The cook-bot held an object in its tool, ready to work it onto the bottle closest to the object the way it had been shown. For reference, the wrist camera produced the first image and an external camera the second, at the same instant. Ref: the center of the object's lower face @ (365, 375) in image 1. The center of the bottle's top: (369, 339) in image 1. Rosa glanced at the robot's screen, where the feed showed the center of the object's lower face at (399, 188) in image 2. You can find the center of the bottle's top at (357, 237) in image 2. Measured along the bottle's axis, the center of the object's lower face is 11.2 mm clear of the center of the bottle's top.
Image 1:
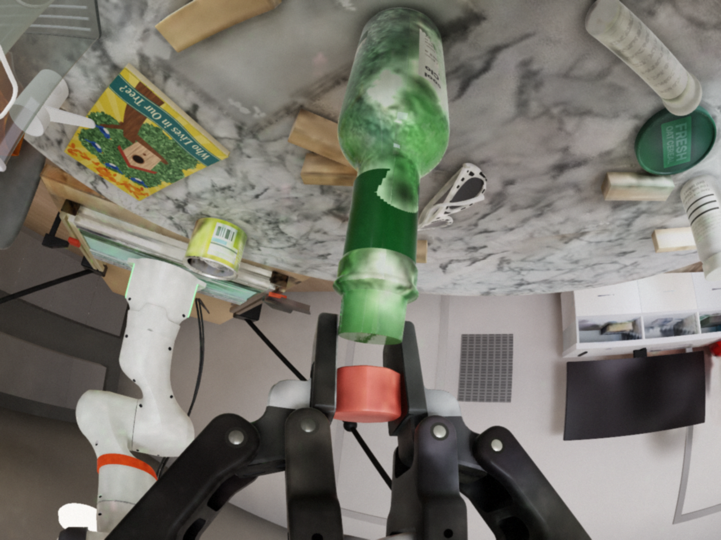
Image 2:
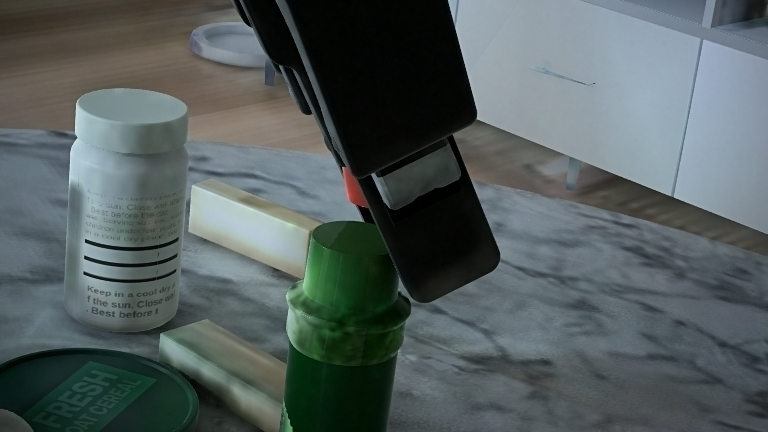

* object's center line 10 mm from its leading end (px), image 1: (364, 404)
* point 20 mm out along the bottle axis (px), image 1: (362, 402)
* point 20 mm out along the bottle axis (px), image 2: (367, 153)
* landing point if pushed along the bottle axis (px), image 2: (393, 235)
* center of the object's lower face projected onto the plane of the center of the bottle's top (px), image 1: (368, 343)

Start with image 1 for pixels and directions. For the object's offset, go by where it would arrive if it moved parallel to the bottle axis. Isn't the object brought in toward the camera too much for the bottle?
No

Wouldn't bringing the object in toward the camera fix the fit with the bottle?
Yes

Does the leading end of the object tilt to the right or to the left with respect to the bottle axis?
left

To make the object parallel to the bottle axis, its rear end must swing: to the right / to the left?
left

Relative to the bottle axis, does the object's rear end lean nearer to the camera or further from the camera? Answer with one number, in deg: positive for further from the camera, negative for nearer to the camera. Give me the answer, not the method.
-14

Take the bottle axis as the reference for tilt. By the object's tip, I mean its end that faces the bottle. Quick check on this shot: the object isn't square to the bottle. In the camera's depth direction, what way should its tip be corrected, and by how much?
Toward the camera, 14°

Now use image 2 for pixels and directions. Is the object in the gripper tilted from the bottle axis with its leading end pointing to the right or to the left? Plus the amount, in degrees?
right, 15°

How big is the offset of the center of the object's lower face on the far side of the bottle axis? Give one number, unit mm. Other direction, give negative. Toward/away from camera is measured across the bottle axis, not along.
3.9

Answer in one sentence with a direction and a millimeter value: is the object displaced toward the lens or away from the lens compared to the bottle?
It is displaced 3.9 mm away from the lens.
